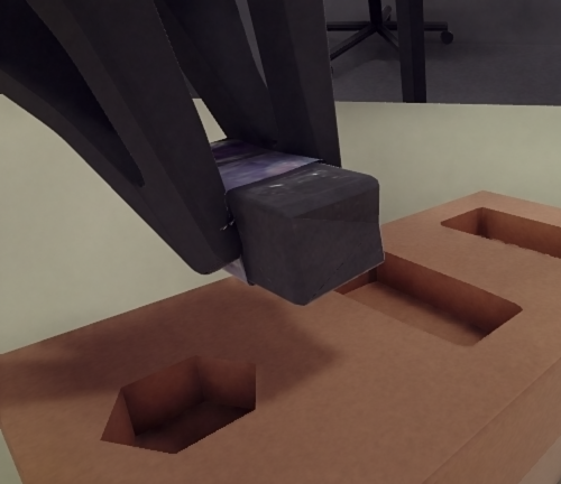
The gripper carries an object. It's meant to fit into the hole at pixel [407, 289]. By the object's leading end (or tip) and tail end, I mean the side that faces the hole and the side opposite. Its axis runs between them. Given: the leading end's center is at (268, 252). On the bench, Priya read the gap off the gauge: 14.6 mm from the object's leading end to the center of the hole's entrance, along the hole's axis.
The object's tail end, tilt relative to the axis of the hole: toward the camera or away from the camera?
toward
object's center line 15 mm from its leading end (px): (246, 163)
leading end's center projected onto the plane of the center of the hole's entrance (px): (278, 328)

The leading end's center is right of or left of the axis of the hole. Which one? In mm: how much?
left, 24.3 mm
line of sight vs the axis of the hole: 62°

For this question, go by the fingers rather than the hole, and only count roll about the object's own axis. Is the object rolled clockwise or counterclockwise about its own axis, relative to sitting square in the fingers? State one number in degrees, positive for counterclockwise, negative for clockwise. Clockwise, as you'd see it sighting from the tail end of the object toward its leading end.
0
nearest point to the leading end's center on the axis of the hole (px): (406, 222)
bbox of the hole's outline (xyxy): [308, 250, 522, 346]

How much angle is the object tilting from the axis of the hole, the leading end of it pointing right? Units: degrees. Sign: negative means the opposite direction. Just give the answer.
5

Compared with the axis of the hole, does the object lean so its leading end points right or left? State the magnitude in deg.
right, 5°

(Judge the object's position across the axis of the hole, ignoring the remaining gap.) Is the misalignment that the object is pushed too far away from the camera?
No

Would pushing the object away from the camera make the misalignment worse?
No
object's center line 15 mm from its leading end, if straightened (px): (256, 161)
